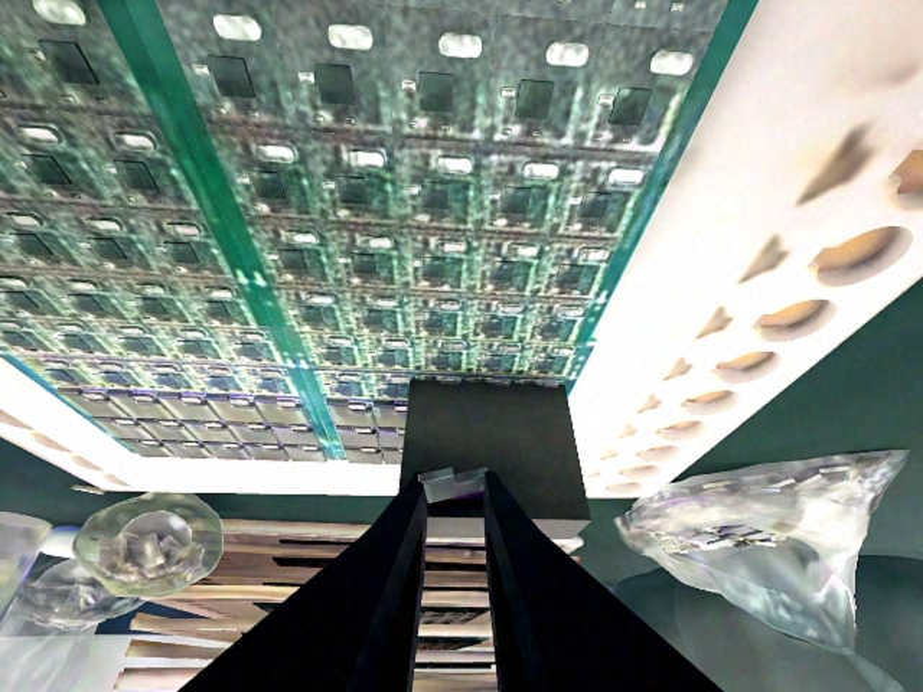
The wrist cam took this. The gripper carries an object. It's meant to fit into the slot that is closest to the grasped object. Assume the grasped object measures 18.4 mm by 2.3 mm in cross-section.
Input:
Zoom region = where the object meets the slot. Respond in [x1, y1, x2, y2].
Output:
[390, 450, 540, 600]
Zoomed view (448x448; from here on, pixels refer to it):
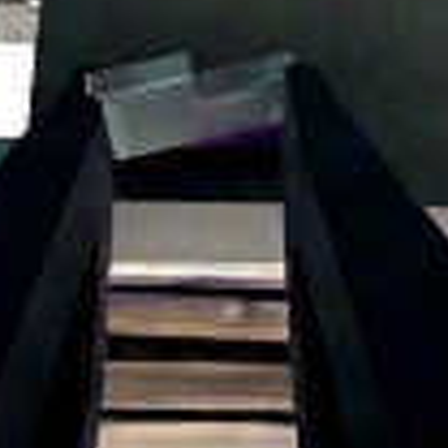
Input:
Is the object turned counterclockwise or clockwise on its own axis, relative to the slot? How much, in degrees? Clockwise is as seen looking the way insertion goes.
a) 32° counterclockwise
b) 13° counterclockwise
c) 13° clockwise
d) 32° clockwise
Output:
b
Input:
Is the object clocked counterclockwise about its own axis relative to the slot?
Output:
yes
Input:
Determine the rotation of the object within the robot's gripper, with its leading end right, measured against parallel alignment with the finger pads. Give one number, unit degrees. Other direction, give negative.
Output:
0
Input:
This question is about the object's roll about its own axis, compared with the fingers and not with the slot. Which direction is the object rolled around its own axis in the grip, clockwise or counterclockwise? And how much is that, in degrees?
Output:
12° counterclockwise
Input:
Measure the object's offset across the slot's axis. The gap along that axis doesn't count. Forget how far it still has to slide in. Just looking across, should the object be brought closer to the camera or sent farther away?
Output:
farther away
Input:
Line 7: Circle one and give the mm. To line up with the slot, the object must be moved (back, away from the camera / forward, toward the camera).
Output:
Back, away from the camera, 2.8 mm
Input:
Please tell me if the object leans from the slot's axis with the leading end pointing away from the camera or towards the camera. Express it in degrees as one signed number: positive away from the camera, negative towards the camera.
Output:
4
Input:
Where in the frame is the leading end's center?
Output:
(198, 129)
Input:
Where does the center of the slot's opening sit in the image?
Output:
(212, 142)
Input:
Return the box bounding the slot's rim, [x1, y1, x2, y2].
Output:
[105, 109, 317, 176]
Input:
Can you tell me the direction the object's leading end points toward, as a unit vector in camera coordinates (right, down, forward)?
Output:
[0.00, 0.58, 0.81]
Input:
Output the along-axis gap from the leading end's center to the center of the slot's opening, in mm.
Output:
11.4
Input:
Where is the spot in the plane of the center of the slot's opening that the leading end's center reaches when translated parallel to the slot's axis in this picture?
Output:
(193, 166)
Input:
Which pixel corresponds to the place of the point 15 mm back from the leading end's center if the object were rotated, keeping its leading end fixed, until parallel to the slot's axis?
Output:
(205, 72)
